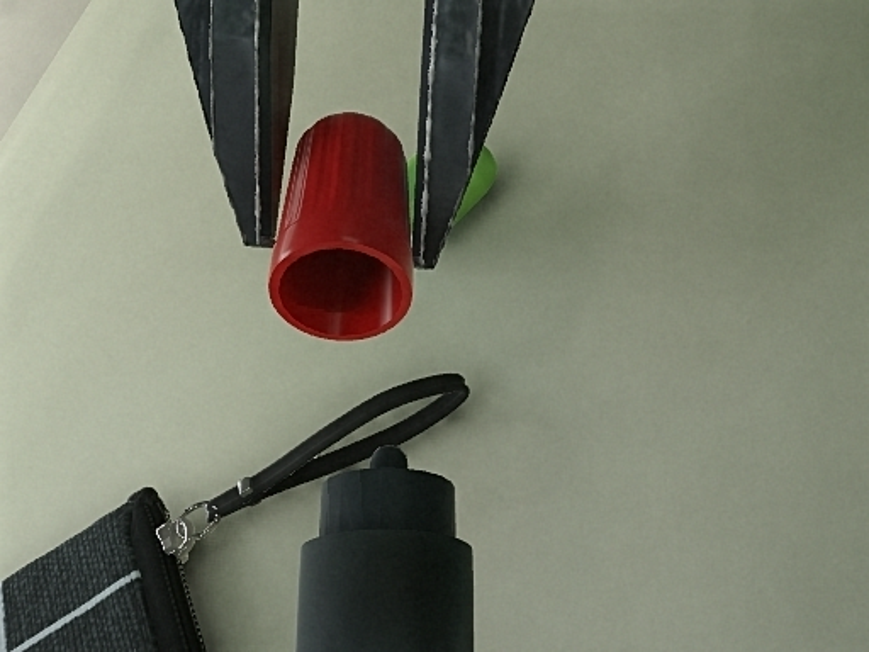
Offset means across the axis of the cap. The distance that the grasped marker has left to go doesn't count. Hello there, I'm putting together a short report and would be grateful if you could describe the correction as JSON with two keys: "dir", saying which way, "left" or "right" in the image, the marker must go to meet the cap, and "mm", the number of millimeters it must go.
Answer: {"dir": "left", "mm": 6.9}

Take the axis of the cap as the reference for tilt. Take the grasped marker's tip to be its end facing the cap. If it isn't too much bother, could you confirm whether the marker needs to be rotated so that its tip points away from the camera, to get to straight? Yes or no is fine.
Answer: Yes

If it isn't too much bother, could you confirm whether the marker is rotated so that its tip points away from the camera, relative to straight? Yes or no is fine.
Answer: No
